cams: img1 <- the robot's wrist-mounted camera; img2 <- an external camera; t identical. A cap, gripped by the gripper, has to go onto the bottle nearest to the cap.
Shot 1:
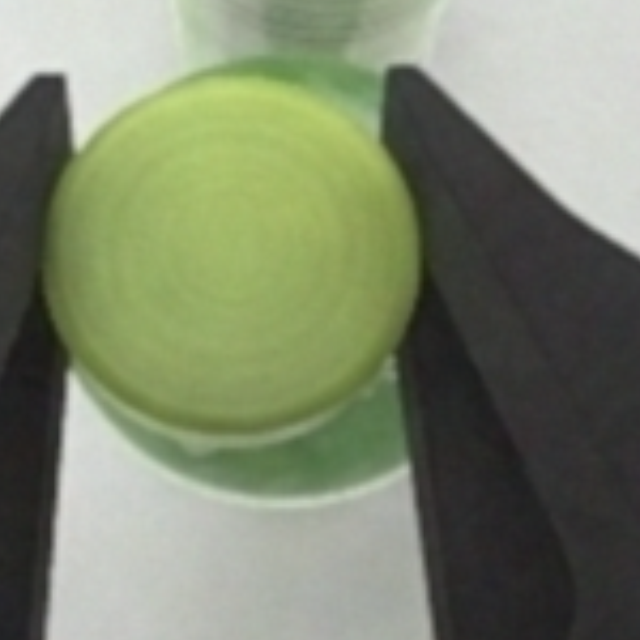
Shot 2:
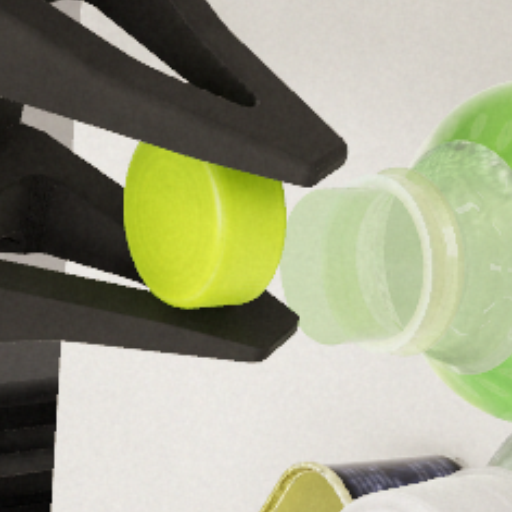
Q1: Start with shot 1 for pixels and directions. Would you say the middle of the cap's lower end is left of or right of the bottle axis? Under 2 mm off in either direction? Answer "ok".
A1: Left
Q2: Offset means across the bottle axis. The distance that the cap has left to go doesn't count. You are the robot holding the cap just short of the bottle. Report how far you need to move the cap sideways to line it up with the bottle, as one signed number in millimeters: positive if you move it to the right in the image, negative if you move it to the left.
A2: +6.1 mm
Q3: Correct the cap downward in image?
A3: No
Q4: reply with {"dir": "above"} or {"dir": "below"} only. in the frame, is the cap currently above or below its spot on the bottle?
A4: {"dir": "below"}
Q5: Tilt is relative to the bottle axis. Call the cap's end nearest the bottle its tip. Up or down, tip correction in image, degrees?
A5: Up 2°
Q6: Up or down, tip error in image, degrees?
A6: Down 2°
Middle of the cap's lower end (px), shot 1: (231, 274)
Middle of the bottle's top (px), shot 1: (294, 204)
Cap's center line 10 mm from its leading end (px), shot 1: (231, 251)
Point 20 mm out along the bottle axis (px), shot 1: (304, 156)
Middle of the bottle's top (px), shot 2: (324, 266)
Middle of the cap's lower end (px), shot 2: (230, 209)
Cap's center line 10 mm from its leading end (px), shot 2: (178, 214)
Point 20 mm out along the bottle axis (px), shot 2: (221, 275)
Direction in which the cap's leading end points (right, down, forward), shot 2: [0.82, -0.09, 0.57]
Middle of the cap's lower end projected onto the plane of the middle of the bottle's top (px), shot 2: (304, 205)
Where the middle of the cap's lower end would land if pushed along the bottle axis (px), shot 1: (232, 296)
